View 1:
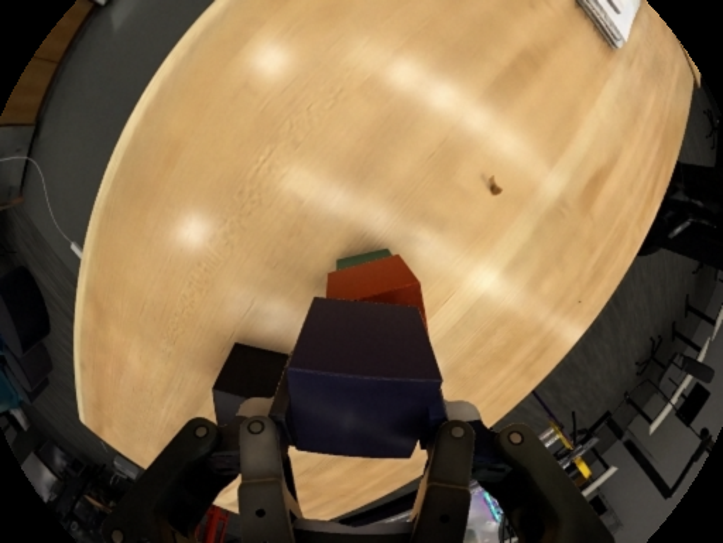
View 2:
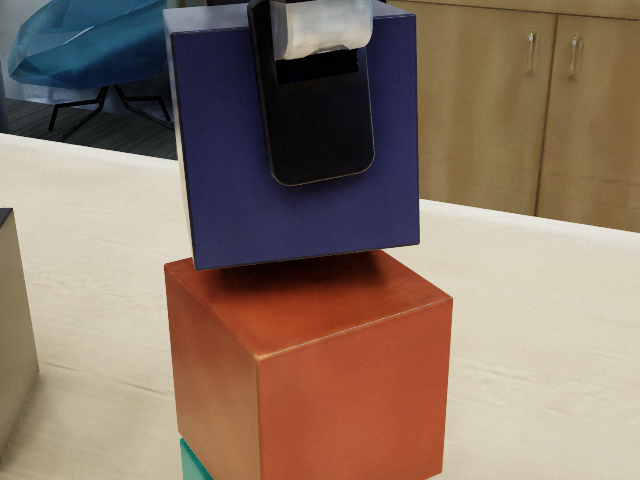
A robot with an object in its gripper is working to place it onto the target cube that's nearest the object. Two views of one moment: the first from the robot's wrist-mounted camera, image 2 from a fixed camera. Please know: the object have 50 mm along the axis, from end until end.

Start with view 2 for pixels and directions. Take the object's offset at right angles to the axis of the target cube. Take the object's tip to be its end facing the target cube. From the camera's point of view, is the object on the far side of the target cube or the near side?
The far side
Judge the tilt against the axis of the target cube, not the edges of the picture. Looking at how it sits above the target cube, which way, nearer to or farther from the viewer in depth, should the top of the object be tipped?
Toward the viewer
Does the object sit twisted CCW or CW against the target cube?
It sits twisted 20° CW.
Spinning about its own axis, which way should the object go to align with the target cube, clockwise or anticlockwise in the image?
It should go anticlockwise.
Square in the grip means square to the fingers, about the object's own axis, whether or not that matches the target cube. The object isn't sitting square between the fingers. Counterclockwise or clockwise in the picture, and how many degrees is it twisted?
Clockwise, 6°
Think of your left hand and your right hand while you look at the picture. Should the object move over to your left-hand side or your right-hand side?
It should move over to the right-hand side.
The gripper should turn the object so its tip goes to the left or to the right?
So the tip goes to the left.
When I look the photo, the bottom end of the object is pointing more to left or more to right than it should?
right
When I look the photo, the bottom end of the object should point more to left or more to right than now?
left
